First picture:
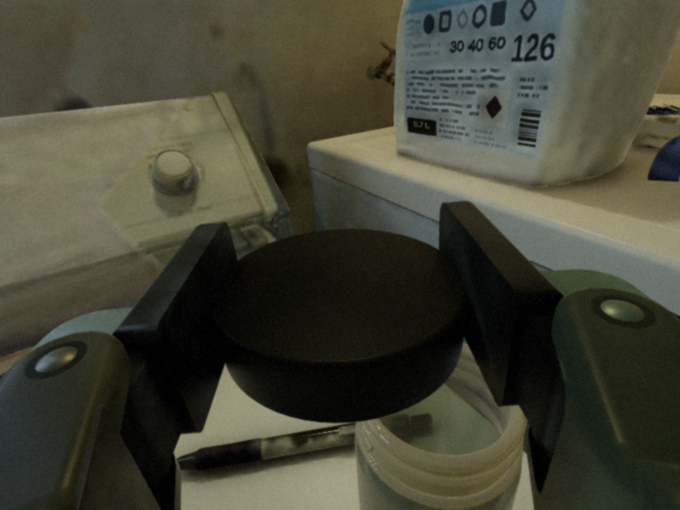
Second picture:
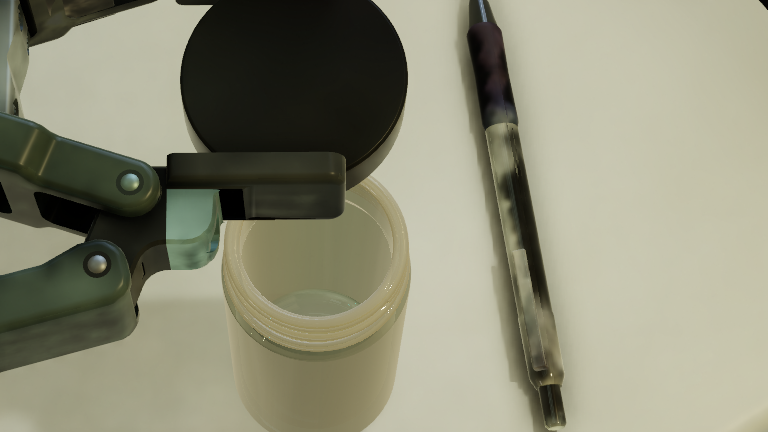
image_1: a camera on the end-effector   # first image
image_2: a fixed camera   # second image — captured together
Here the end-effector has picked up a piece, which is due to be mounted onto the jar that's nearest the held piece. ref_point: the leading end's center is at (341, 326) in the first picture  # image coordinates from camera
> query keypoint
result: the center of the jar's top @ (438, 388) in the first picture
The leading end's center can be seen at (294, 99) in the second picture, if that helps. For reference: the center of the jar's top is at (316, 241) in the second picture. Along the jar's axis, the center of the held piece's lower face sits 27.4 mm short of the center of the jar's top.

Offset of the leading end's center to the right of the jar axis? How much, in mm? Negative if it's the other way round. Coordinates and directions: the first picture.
-23

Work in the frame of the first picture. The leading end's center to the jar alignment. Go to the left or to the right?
Right
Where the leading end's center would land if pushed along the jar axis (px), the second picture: (295, 147)
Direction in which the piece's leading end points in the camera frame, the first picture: [0.06, 0.88, 0.47]
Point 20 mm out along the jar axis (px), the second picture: (316, 210)

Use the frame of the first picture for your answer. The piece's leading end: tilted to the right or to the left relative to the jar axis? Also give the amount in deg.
Left, 1°

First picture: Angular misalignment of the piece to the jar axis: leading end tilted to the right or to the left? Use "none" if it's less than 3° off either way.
none
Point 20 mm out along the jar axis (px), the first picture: (442, 330)

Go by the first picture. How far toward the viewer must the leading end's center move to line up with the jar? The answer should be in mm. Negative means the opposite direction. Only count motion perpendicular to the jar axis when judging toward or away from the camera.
-8

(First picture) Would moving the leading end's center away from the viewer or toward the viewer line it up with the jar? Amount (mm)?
Away, 8 mm
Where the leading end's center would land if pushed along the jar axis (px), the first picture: (349, 410)
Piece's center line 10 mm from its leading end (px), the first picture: (338, 288)
